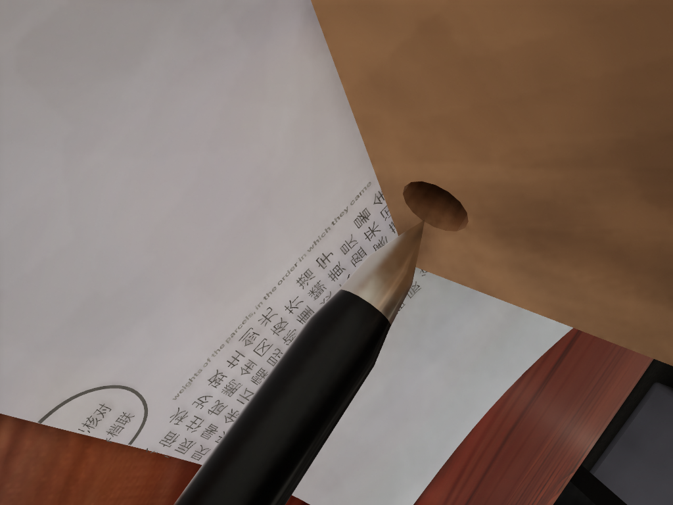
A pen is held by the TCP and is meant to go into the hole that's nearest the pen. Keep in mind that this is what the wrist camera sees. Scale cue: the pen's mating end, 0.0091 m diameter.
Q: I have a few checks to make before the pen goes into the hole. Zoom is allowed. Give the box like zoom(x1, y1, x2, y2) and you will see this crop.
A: zoom(230, 170, 560, 500)
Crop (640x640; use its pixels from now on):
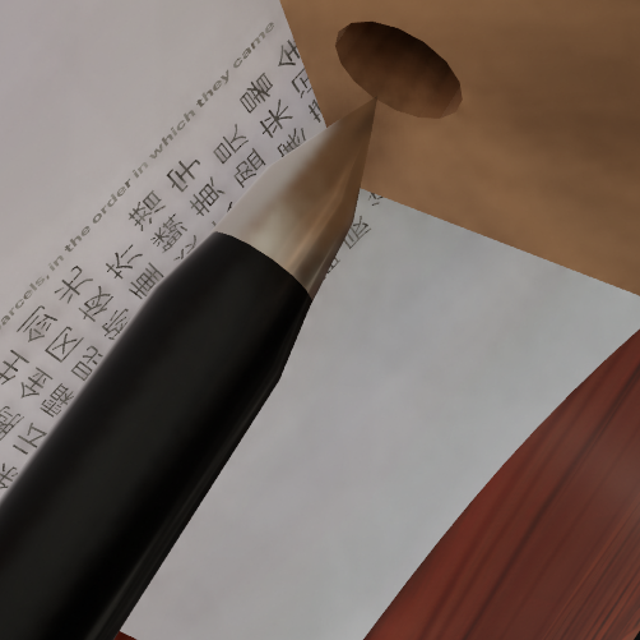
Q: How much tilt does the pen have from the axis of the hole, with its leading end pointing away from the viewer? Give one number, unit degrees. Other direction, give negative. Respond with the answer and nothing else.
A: -2
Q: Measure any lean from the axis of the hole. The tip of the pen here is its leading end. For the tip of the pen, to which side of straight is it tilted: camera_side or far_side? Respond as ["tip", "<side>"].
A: ["tip", "camera_side"]
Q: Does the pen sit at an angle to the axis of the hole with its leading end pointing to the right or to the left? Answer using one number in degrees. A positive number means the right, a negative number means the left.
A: +1
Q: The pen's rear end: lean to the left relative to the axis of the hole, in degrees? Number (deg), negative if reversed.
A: +1
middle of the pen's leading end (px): (377, 95)
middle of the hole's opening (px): (396, 71)
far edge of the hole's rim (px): (377, 100)
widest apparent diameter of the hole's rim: 140 px
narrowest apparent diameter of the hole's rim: 73 px
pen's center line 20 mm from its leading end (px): (215, 334)
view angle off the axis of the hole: 59°
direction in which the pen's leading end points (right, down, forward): [0.57, -0.77, 0.30]
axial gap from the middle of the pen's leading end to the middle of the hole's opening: 2.2 mm
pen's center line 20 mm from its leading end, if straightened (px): (219, 334)
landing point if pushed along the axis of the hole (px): (392, 72)
